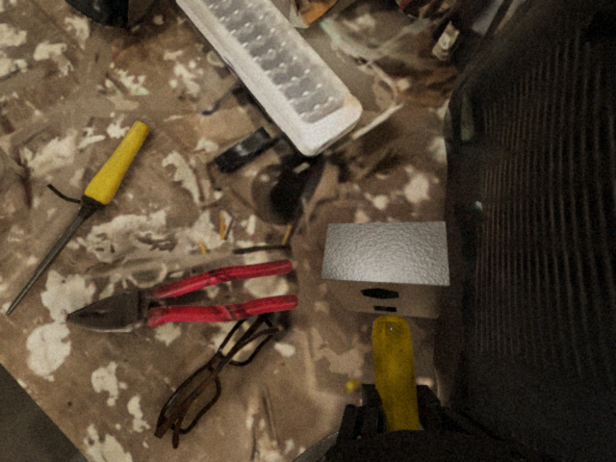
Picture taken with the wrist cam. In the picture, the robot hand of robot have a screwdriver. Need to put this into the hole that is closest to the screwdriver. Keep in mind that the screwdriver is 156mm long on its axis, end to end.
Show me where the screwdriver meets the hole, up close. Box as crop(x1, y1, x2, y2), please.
crop(290, 200, 530, 440)
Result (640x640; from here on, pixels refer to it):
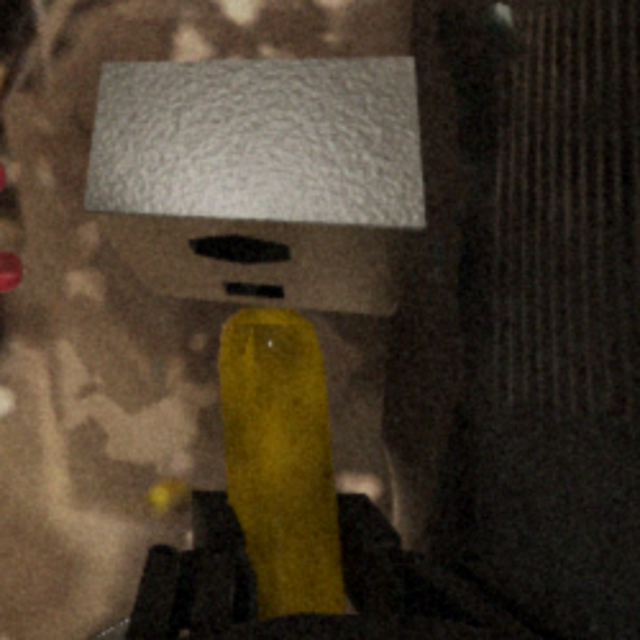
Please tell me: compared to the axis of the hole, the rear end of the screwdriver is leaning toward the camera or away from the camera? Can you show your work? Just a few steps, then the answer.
If it were straight, the screwdriver would be seen about 79° from end-on
It's seen about 89° from end-on
Its rear end leans 89 - 79 = 10° away from the camera, so its leading end points toward the camera
Answer: Away
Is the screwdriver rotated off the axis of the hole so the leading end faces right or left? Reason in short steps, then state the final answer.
Leading end at (267,307)
50 mm back along its center line: (281,537)
If it were straight, that would be at (262,540)
The difference has a component of 19.9 px right
At about 4.74 px/mm, that's 19.9 / 4.74 = 4.2 mm
Its rear end leans asin(4.2 / 50) = 5° that way, so its leading end points left
Answer: Left
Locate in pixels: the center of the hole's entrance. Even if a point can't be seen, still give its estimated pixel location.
(239,250)
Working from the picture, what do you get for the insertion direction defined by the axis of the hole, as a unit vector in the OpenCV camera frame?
[0.15, -0.89, 0.43]
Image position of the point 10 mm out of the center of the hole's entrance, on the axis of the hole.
(237,289)
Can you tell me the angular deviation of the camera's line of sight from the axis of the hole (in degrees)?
75 degrees
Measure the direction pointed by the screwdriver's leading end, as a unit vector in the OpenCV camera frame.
[0.02, -0.95, 0.30]
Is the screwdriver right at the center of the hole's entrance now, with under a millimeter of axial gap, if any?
No
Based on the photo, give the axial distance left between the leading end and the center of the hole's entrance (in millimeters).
13.7 mm
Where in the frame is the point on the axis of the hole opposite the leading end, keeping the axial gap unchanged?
(237,304)
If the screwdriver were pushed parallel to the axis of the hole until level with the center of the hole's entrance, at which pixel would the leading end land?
(269,252)
